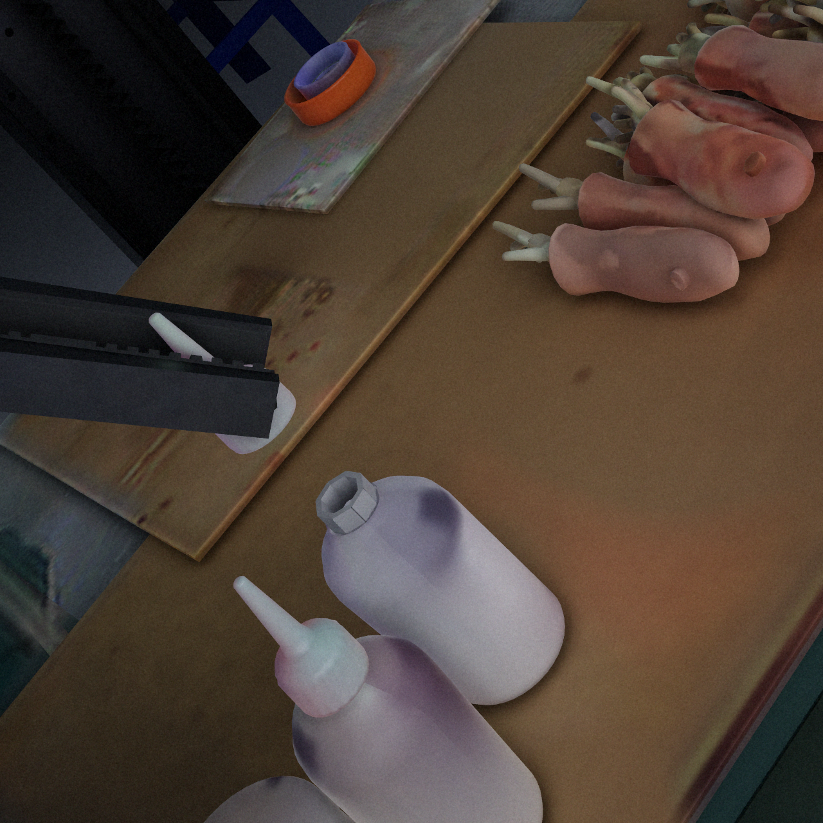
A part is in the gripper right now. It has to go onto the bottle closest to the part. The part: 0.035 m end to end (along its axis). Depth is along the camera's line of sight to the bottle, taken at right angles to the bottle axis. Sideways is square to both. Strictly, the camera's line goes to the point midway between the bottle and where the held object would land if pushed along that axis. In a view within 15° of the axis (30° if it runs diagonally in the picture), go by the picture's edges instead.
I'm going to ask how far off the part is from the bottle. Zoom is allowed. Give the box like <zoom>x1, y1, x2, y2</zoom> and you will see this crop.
<zoom>80, 190, 440, 550</zoom>
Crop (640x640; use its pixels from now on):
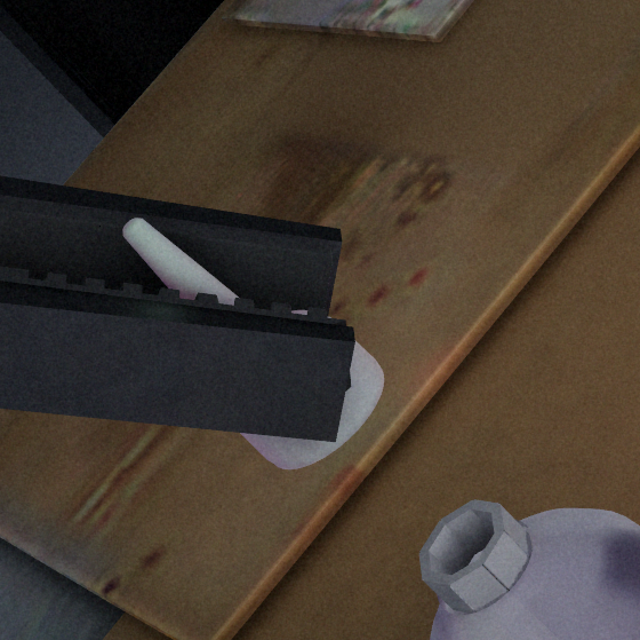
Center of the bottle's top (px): (460, 541)
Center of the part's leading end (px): (330, 417)
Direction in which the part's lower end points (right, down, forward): [0.56, 0.61, 0.57]
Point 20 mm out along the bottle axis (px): (359, 437)
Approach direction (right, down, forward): [0.55, 0.62, 0.56]
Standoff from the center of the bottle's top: 22.8 mm
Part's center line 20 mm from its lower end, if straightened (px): (220, 305)
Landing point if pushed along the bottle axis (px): (446, 535)
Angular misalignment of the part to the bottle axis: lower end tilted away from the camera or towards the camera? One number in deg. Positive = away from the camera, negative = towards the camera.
1
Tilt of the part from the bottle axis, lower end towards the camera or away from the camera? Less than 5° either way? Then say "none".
none
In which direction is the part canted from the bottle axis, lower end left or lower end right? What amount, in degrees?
1° right
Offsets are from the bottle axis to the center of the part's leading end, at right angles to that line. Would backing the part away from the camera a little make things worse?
Yes
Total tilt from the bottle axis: 1°
